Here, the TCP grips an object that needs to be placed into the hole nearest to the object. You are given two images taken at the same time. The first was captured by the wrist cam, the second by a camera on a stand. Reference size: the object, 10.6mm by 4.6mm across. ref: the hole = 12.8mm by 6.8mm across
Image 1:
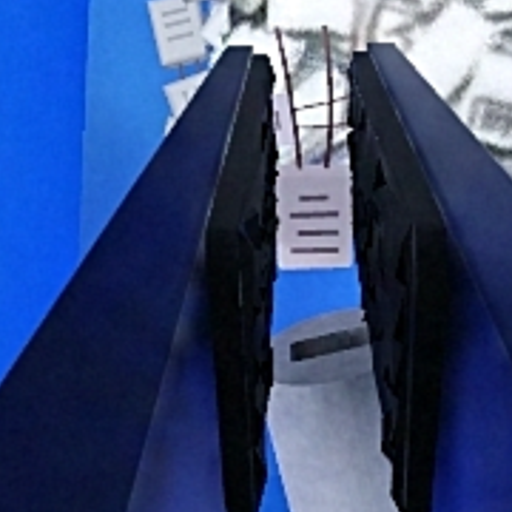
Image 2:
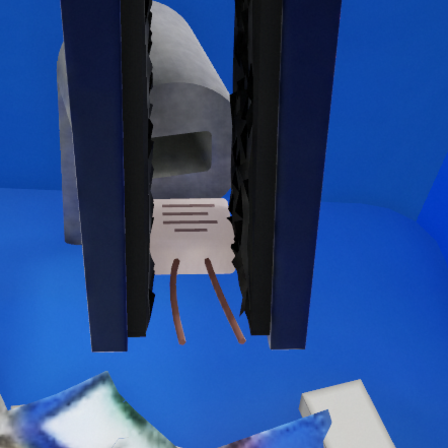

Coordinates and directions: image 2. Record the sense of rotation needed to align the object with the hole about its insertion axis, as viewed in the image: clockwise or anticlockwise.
anticlockwise

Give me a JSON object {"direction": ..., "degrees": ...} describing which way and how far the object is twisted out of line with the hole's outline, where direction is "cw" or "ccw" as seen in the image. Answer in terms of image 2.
{"direction": "cw", "degrees": 2}

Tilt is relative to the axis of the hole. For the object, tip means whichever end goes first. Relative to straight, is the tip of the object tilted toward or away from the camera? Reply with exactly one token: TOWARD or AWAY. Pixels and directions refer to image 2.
AWAY

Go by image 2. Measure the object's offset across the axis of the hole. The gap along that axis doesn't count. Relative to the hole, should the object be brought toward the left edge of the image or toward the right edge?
It should be brought toward the right edge.

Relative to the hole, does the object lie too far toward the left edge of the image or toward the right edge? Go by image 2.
It lies too far toward the left edge.

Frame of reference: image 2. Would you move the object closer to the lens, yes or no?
Yes

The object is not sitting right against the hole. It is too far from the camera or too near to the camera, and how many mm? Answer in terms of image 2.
Too far from the camera, by 1.5 mm.

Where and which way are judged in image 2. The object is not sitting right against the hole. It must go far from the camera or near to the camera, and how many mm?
Near to the camera, by 1.5 mm.

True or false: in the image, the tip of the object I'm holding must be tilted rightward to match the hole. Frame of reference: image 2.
False

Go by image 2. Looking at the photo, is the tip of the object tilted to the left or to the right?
To the right.

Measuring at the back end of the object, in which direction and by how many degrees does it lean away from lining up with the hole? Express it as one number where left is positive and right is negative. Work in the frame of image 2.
+6°
